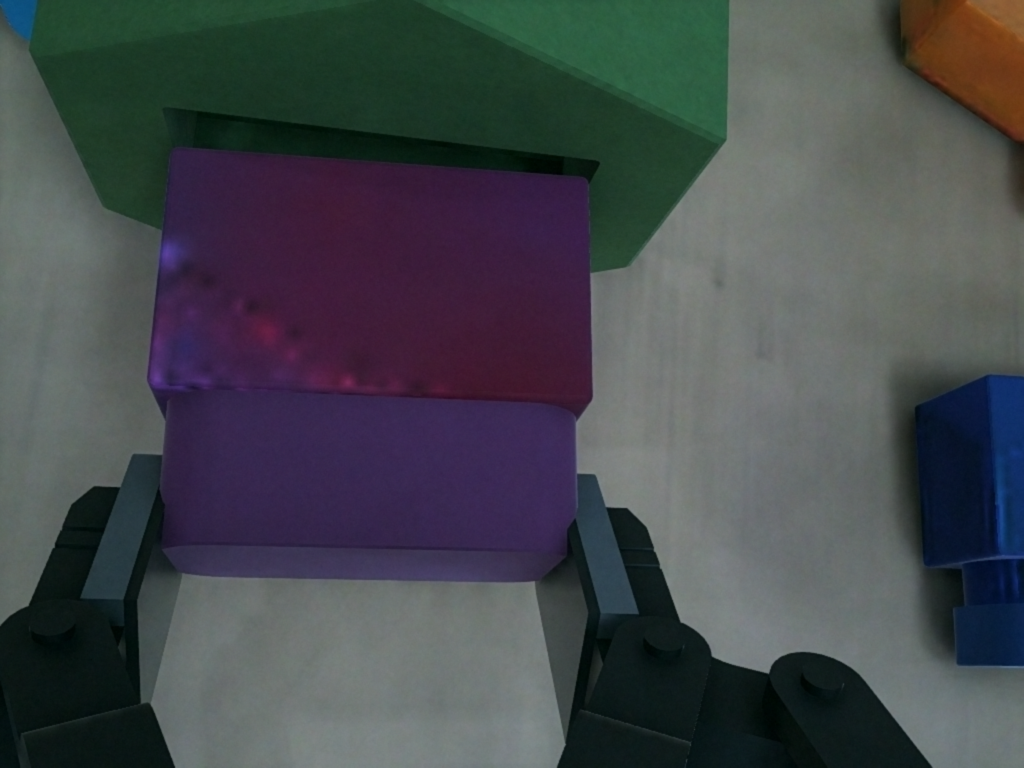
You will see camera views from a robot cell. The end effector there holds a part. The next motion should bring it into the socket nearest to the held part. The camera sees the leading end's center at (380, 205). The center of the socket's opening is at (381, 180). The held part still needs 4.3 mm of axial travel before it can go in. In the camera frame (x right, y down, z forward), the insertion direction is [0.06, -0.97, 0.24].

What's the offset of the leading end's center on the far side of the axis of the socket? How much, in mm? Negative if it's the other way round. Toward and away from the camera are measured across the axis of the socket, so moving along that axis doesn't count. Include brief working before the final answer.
Leading end at (380, 205), socket at (381, 180)
Gap along the axis ≈ 4.3 mm
Pushed straight in, it lands at (382, 181)
Its miss has a component of 0.6 px further from the camera
Scale that way ≈ 2.46 px/mm
Offset = 0.6 / 2.46 = 0.2 mm
Answer: +0.2
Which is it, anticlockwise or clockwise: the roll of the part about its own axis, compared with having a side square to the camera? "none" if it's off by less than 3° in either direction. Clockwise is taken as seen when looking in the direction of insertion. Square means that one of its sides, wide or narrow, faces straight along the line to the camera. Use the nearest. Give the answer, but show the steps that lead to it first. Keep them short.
Across its leading end, its midline runs from (182, 193) to (569, 217)
Square to the camera, that would run from (182, 195) to (570, 215)
So it's rolled about 2° clockwise
Answer: none
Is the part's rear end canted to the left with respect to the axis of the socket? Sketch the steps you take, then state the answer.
Leading end at (380, 205)
50 mm back along its center line: (369, 512)
If it were straight, that would be at (351, 515)
The difference has a component of 18.2 px to the right
At about 6.75 px/mm, that's 18.2 / 6.75 = 2.7 mm
Its rear end leans asin(2.7 / 50) = 3° that way, so its leading end points to the left
Answer: no
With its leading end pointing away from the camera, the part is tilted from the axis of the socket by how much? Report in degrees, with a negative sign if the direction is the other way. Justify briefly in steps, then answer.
Leading end at (380, 205)
50 mm back along its center line: (369, 512)
If it were straight, that would be at (351, 515)
The difference has a component of 3.4 px nearer to the camera
At about 0.85 px/mm, that's 3.4 / 0.85 = 4.0 mm
Its rear end leans asin(4.0 / 50) = 5° that way, so its leading end points further from the camera
Answer: +5
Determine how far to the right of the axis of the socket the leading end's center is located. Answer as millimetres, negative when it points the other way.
+0.2
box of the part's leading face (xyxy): [169, 143, 589, 256]
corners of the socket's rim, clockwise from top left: (161, 106), (601, 161), (558, 239), (187, 197)
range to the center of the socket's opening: 19.6 cm
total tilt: 5°
